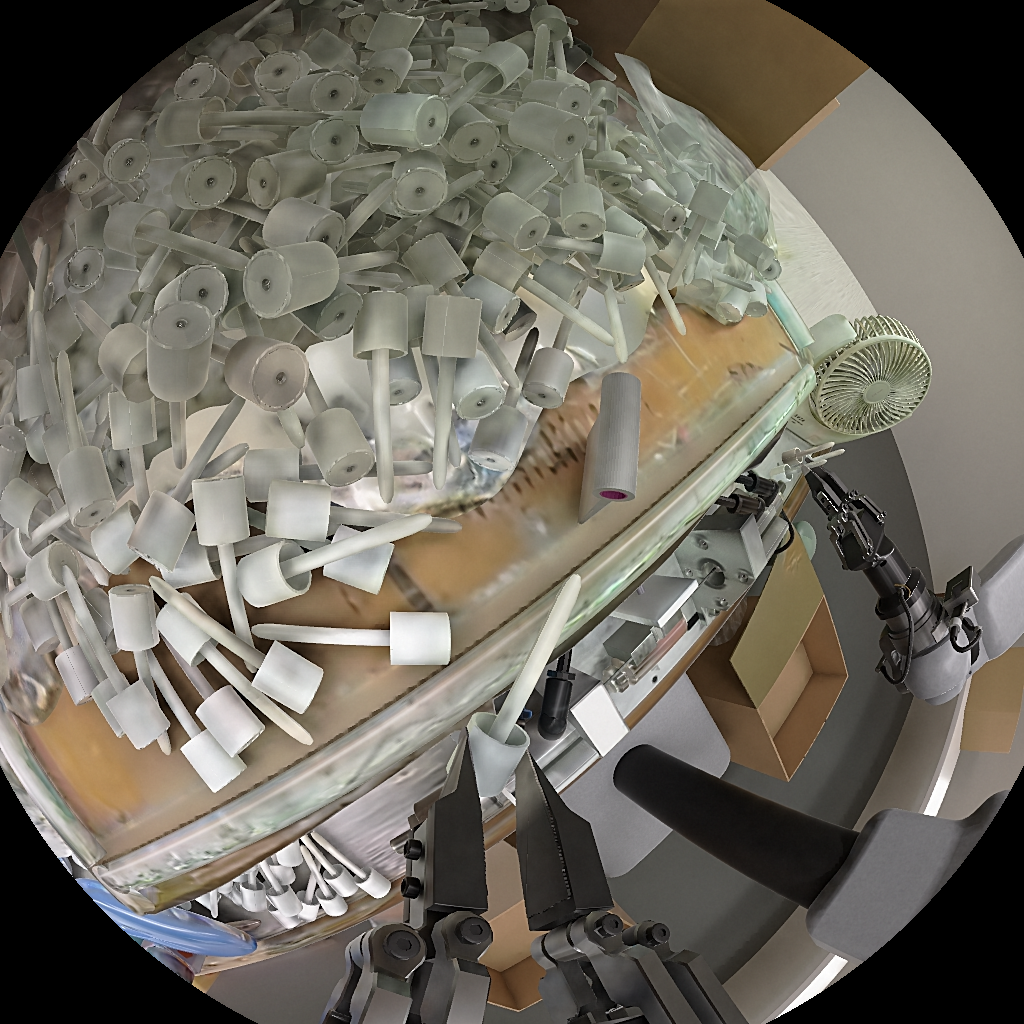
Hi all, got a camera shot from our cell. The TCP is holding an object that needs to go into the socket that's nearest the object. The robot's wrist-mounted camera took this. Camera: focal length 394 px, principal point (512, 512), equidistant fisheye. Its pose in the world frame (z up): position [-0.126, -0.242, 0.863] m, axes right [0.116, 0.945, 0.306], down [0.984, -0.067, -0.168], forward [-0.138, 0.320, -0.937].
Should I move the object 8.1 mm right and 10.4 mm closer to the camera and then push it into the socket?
No. That move goes the wrong way. Swing the object's rear end 16.6° right and 4.8° closer to the camera, pivoting on its leading end. Shift the object 8.1 mm right and 10.4 mm farther from the camera. Then slide it straight in.
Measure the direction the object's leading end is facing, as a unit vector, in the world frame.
[-0.85, 0.48, 0.21]
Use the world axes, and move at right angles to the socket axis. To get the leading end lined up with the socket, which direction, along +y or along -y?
+y
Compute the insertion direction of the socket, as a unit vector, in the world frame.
[-0.96, 0.29, 0.00]
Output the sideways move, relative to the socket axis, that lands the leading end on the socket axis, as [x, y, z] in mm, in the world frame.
[3.5, 11.6, -5.2]
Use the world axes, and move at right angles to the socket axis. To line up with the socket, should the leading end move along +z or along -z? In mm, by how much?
5.2 mm -z
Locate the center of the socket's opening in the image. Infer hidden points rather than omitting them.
(613, 495)
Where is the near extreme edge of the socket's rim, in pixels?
(614, 491)
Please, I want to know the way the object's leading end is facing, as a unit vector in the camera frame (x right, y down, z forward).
[0.42, -0.91, 0.08]
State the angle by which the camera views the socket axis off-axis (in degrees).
72.6
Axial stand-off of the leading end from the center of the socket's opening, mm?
27.9 mm
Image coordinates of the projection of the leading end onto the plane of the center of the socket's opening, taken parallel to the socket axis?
(589, 482)
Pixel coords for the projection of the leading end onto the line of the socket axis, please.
(603, 580)
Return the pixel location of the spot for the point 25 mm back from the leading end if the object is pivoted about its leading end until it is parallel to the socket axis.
(564, 659)
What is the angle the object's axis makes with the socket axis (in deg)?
17.2
